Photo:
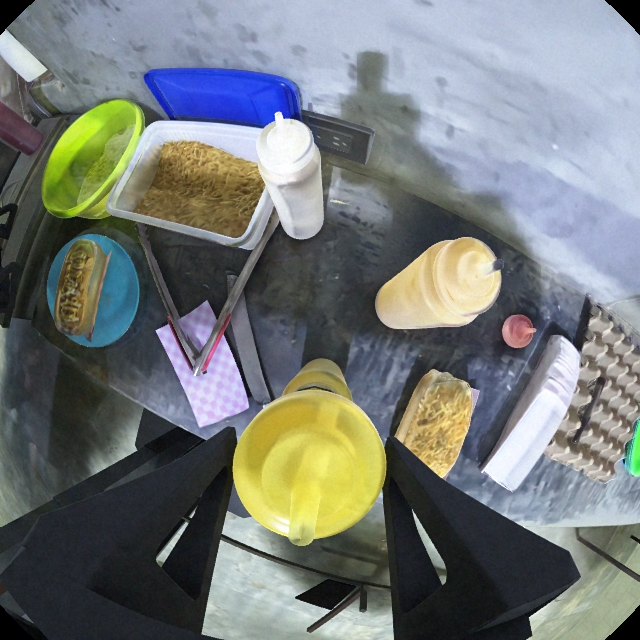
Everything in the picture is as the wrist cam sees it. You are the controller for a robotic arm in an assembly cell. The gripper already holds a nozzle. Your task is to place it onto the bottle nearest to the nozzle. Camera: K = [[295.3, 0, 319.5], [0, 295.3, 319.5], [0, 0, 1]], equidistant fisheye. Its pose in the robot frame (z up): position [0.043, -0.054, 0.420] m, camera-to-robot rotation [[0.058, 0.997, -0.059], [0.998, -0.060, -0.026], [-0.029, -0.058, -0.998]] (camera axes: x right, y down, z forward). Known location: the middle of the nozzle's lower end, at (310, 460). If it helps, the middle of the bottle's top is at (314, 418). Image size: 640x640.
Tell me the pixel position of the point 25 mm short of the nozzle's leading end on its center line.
(307, 486)

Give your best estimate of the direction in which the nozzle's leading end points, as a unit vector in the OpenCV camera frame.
[0.00, 0.13, 0.99]

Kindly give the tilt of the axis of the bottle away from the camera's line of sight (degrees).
16

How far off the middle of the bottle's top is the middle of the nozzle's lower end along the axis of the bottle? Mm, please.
Unclear at this size: about 102 to 125 mm. A closer look would settle it.

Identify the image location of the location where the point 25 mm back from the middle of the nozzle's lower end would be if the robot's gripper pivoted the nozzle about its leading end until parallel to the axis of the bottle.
(305, 491)

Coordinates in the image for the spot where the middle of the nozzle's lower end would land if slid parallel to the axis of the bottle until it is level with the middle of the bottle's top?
(319, 400)

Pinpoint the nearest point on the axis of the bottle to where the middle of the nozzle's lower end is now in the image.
(301, 491)

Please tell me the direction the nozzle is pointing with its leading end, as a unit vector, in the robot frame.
[0.07, -0.03, -1.00]

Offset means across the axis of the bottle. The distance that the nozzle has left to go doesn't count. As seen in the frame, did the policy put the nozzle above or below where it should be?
Above

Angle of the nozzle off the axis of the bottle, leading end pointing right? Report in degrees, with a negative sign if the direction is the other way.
-1

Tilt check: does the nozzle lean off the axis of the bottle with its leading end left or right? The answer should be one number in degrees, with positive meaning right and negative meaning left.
-1

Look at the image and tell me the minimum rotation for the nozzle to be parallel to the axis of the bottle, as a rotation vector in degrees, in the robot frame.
[2, 4, 0]

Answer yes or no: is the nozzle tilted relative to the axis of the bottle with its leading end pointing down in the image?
Yes

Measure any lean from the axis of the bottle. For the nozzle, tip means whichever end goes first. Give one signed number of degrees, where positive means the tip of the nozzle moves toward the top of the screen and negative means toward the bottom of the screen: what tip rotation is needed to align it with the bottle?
4

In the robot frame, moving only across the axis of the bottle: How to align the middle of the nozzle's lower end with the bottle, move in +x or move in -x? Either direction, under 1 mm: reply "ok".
+x

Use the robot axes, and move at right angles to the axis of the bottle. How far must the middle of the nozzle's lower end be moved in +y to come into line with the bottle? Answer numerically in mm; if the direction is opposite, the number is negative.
-4.5

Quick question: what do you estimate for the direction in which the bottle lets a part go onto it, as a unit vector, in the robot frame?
[0.00, 0.00, -1.00]
